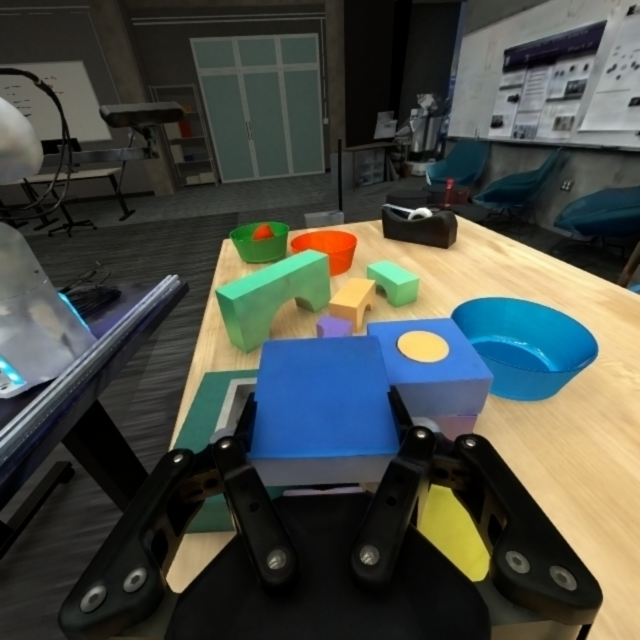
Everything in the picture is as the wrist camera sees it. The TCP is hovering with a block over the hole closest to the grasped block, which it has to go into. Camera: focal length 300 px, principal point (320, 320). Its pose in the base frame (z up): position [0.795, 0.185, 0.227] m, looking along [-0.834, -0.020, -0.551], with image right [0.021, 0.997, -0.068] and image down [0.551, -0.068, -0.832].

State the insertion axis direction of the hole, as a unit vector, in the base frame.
[0.00, 0.00, -1.00]

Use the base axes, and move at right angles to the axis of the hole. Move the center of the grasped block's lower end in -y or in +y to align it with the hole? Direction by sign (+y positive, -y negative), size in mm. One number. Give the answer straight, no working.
-36

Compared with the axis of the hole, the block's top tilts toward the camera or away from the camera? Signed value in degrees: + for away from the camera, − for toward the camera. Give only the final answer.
-9

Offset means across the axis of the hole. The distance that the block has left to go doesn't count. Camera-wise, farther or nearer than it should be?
Nearer

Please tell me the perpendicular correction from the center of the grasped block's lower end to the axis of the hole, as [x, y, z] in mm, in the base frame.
[-23.8, -35.6, 0.0]

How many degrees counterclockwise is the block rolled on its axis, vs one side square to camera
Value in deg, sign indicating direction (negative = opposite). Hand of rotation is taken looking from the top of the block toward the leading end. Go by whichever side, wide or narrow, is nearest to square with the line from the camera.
-2
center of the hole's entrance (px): (278, 420)
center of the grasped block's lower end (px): (324, 420)
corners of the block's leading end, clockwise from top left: (272, 374), (373, 369), (395, 481), (259, 487)
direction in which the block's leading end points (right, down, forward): [0.05, 0.73, 0.68]
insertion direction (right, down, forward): [0.07, 0.83, 0.55]
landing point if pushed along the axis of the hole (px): (326, 445)
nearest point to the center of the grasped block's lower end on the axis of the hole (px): (273, 395)
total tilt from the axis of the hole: 9°
